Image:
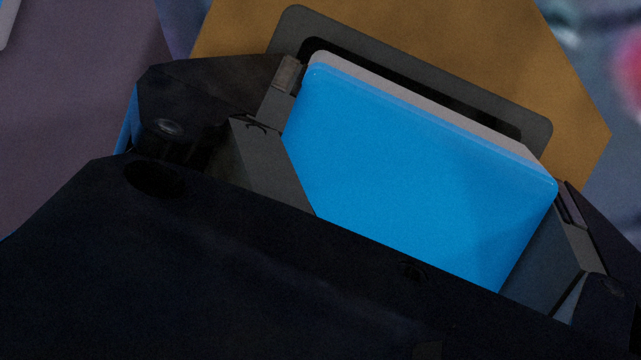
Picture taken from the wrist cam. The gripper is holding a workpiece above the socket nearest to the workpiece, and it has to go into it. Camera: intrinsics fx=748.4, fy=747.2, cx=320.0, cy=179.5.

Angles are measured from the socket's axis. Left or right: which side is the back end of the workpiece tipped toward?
Left
